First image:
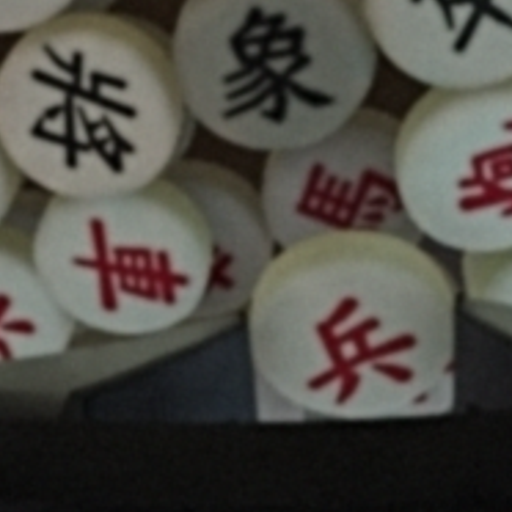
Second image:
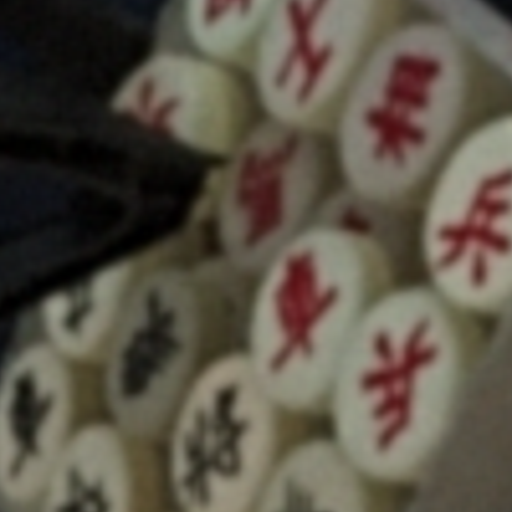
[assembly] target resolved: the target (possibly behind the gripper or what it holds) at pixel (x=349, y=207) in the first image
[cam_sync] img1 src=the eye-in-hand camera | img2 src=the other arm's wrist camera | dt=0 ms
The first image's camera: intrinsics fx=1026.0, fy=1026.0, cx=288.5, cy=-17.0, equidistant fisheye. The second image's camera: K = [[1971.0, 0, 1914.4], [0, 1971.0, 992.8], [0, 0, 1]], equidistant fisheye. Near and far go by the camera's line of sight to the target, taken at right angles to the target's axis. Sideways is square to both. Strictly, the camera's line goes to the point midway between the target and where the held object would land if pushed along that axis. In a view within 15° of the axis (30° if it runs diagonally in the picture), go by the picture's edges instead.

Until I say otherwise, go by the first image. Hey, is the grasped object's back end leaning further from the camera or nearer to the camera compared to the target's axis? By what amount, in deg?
0°

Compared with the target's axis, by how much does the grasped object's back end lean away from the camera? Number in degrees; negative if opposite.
0

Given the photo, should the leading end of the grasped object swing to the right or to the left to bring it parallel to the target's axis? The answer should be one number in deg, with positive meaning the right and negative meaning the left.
-1

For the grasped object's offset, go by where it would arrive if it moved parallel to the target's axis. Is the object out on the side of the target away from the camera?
Yes

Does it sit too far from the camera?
Yes.

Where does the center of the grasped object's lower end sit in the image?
(352, 304)

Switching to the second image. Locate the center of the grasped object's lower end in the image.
(181, 152)

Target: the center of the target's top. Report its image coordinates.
(265, 190)

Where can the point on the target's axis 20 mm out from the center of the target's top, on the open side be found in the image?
(175, 167)

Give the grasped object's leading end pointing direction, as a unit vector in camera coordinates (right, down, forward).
[0.02, -0.14, 0.99]

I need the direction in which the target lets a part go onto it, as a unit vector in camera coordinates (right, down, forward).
[0.03, -0.13, 0.99]

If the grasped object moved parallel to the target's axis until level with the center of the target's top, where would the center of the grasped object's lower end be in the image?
(274, 177)

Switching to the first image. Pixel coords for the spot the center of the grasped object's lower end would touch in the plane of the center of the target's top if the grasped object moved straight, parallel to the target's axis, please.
(350, 222)
